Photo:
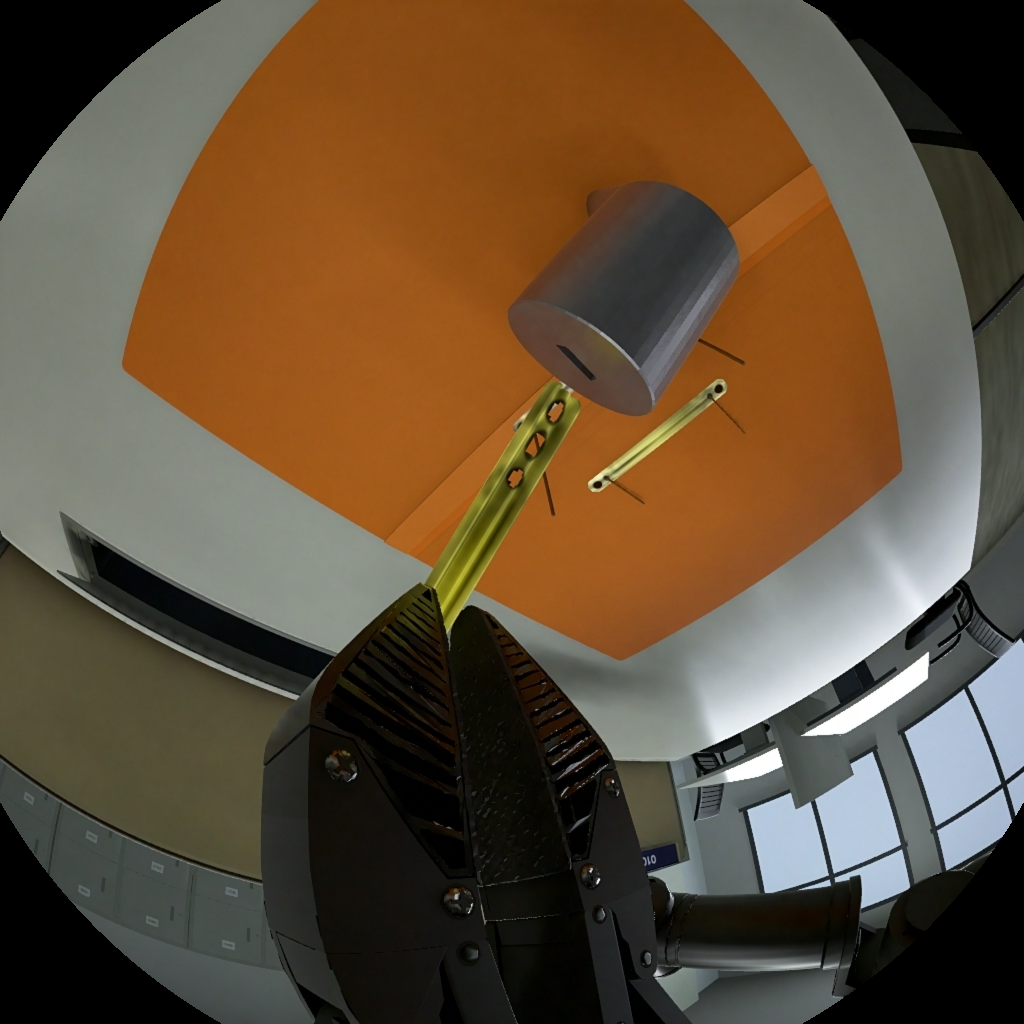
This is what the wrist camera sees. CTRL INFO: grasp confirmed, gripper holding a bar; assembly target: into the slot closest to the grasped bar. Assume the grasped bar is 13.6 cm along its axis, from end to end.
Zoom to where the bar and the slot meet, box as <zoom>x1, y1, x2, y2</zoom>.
<zoom>380, 250, 660, 530</zoom>
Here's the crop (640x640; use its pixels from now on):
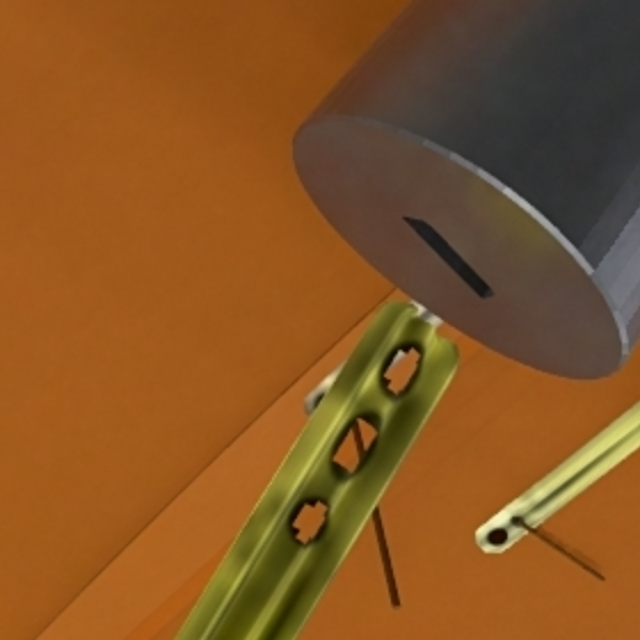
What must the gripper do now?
Swing the bar's rear end 4 degrees left and 6 degrees farther from the camera, pivoting on its leading end. Move the bar 3.0 mm left and 4.7 mm farther from the camera. Then push it straight in.
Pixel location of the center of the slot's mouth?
(451, 258)
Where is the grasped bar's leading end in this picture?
(431, 325)
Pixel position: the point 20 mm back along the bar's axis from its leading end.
(349, 461)
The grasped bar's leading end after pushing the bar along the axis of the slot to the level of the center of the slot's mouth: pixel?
(478, 261)
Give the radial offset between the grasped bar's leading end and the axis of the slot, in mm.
5.6
